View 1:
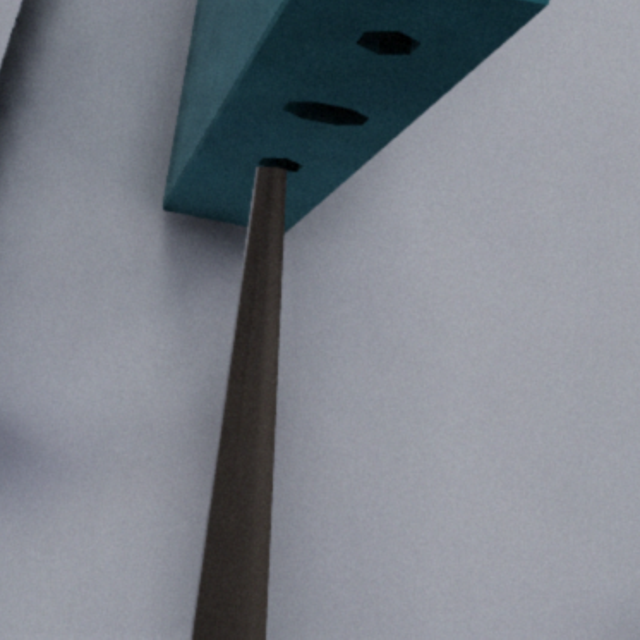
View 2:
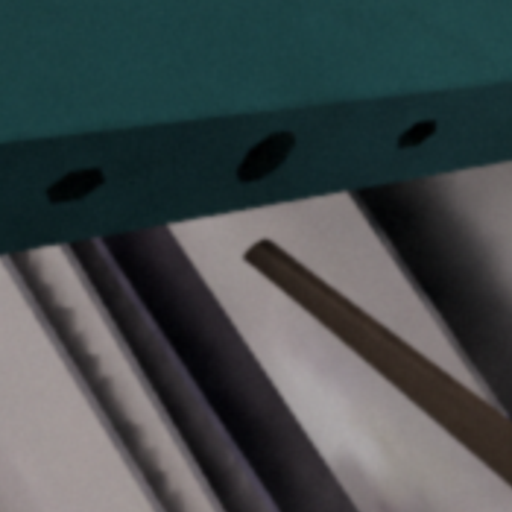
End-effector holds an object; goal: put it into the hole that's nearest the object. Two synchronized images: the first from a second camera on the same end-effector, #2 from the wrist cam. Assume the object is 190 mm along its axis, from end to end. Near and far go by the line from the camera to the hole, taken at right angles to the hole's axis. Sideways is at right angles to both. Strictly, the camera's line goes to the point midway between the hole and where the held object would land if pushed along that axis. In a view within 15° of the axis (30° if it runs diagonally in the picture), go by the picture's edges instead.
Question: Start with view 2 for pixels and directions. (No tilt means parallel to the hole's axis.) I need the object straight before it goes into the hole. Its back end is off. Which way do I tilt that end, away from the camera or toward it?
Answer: Toward the camera.
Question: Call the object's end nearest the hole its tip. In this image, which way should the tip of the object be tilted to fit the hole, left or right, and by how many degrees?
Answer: Right, 12 degrees
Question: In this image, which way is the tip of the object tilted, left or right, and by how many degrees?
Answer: Left, 12 degrees
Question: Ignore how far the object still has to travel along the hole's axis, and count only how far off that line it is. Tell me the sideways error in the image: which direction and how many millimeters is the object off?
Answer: Left, 5.2 mm
